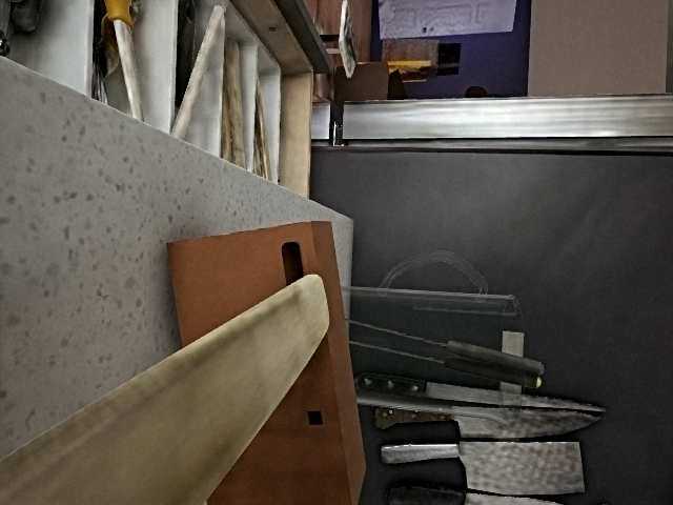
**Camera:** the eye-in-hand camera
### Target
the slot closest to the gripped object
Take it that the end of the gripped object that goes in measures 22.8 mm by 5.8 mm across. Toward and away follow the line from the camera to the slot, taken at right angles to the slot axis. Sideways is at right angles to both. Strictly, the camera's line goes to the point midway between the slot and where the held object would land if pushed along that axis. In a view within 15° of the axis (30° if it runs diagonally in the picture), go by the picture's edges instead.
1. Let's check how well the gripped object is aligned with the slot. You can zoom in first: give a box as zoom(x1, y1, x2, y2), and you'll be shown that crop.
zoom(230, 190, 420, 380)
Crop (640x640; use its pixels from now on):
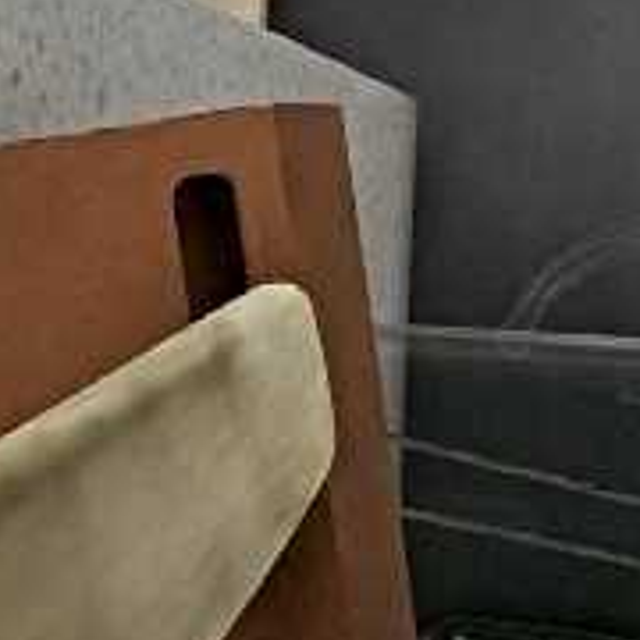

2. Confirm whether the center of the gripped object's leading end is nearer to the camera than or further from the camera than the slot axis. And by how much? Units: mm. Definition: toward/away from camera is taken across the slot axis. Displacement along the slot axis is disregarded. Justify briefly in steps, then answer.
Leading end at [305, 366], slot at [214, 273]
Gap along the axis ≈ 16.0 mm
Pushed straight in, it lands at [336, 345]
Its miss has a component of 77.2 px nearer to the camera
Scale that way ≈ 7.63 px/mm
Offset = 77.2 / 7.63 = 10.1 mm
Answer: Nearer, 10.1 mm

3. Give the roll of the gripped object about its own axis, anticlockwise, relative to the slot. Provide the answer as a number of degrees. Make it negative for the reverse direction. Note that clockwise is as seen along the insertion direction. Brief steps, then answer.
Across its leading end, its midline runs from [292, 299] to [318, 434]
Matched to the slot, that would run from [294, 298] to [316, 434]
So it's rolled about 2° anticlockwise
Answer: 2

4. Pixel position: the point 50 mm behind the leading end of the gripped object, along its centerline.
[162, 505]

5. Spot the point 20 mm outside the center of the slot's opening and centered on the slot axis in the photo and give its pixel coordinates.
[160, 292]

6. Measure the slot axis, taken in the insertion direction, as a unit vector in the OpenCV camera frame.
[0.20, -0.06, 0.98]

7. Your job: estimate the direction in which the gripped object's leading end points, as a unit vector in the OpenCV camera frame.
[0.19, -0.11, 0.98]

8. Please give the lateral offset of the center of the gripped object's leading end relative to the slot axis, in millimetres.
18.0 mm
